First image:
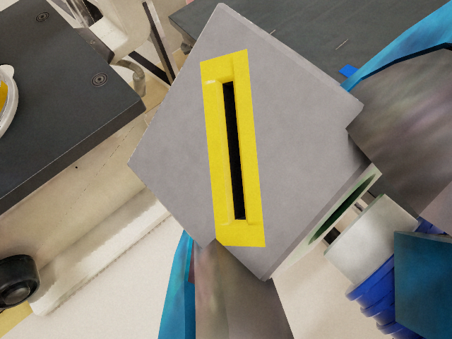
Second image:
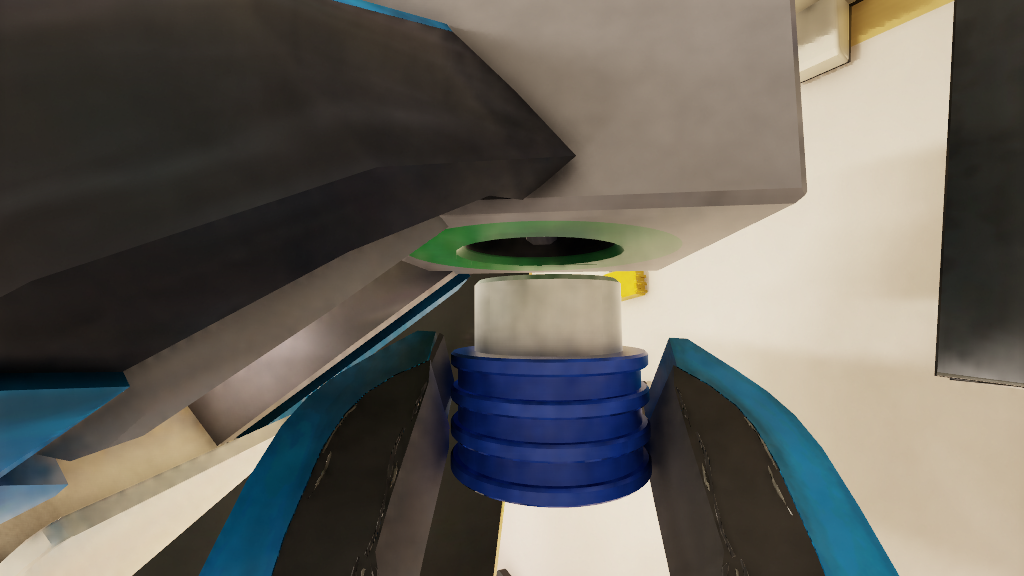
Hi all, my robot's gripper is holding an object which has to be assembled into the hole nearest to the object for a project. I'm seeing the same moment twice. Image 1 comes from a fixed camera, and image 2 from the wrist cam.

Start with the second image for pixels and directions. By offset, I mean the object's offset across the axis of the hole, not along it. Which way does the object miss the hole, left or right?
right

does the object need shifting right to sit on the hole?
no

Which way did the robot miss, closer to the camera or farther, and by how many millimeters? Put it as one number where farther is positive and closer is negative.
+1.8 mm

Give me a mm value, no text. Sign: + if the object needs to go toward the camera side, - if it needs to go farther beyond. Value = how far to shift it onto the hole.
1.8
